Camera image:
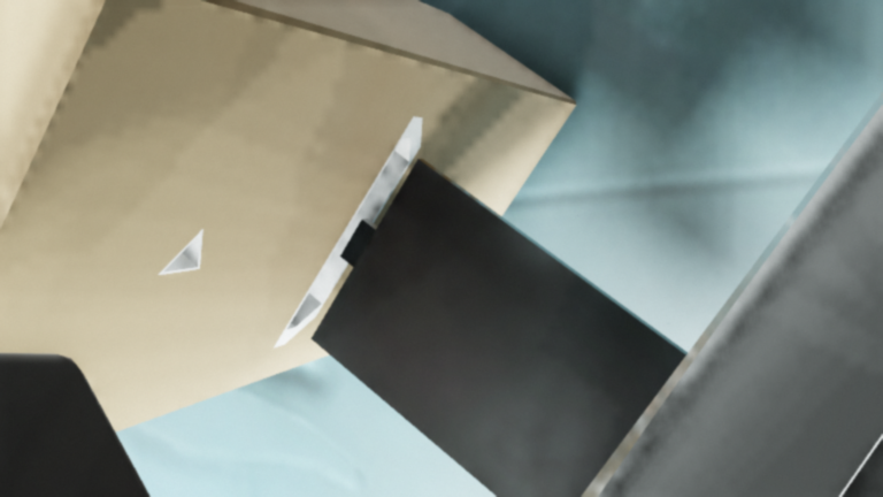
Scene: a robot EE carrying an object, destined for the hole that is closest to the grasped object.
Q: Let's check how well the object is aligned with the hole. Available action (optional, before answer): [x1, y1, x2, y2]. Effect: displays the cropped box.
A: [180, 57, 620, 497]
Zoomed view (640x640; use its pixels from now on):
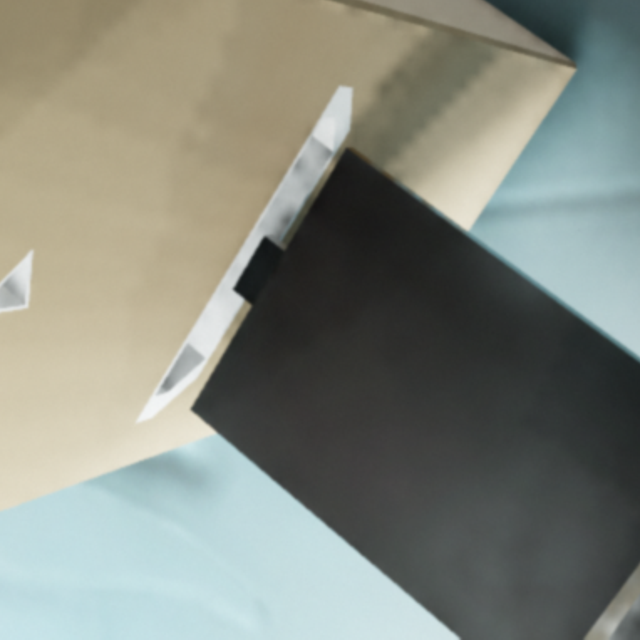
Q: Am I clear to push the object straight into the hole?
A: Yes. It's lined up and straight, so guide it straight in.
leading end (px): (252, 262)
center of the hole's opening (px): (252, 260)
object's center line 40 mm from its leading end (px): (612, 545)
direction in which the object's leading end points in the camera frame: [-0.76, -0.58, 0.28]
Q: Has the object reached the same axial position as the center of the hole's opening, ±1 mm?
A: yes
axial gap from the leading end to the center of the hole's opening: 0.1 mm
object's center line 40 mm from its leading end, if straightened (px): (606, 551)
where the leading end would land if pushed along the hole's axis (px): (251, 261)
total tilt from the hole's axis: 1°
